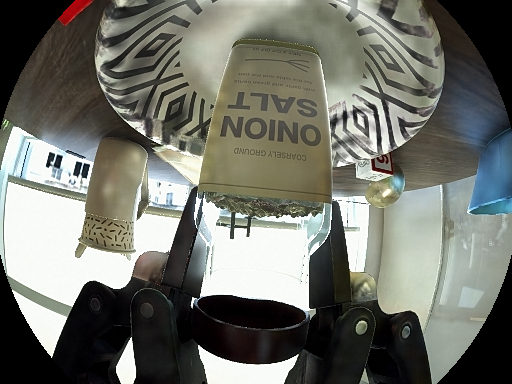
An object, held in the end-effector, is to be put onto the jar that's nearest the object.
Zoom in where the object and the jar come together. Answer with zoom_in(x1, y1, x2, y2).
zoom_in(140, 200, 320, 380)
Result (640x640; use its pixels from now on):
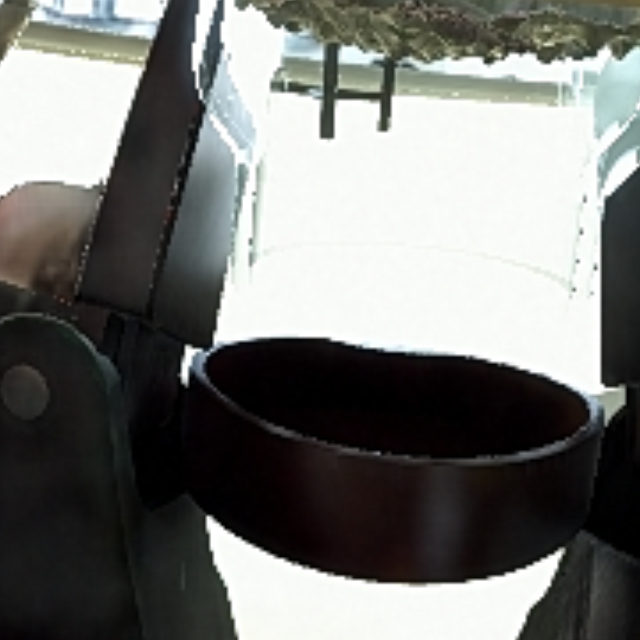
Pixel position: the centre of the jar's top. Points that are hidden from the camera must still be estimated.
[410, 284]
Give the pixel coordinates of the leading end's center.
[398, 385]
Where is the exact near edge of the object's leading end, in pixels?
[391, 462]
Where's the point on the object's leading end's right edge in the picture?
[598, 399]
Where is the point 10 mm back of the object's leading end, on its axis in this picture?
[386, 465]
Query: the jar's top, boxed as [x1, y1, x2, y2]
[229, 240, 591, 352]
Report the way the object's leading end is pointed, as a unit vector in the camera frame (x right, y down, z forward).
[0.13, -0.93, 0.34]
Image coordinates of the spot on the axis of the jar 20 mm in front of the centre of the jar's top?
[394, 438]
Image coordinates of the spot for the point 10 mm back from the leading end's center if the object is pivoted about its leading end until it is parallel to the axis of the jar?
[390, 459]
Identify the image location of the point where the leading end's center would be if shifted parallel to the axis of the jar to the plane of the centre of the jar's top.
[407, 292]
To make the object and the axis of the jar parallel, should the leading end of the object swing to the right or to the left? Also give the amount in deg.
2 degrees left
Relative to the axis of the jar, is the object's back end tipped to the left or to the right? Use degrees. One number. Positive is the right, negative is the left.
-2
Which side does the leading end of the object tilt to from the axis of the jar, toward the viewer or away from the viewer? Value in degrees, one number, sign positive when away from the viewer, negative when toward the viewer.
10
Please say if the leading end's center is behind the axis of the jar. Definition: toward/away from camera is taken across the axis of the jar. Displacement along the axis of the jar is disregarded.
No
